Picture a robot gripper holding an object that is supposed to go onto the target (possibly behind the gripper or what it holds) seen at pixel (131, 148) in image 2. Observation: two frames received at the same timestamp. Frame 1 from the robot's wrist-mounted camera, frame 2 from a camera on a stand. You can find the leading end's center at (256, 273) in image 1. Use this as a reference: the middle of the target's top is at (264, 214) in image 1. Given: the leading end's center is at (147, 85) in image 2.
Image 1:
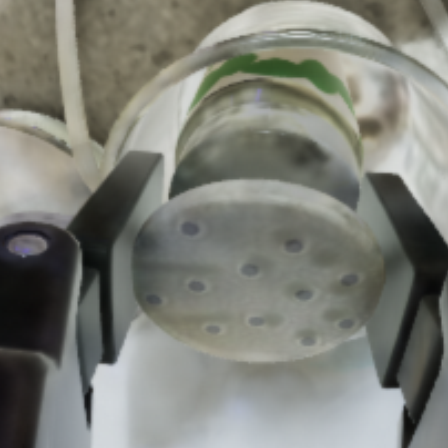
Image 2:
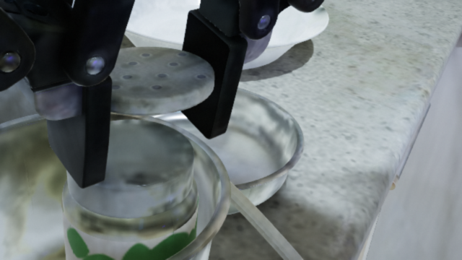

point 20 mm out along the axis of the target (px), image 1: (257, 281)
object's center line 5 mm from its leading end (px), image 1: (255, 297)
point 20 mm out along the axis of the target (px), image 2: (131, 93)
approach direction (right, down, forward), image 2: [-0.09, 0.86, 0.50]
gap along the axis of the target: 26.0 mm
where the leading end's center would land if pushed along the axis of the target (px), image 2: (146, 160)
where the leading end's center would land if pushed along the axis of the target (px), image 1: (266, 182)

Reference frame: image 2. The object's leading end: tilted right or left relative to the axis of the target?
right

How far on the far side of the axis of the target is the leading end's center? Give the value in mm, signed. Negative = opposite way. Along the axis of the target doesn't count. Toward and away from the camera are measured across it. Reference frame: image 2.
-6.6

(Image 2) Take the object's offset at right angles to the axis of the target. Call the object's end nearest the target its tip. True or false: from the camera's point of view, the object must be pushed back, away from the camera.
True

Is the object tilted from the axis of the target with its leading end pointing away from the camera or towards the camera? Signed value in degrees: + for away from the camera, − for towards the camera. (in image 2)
-1
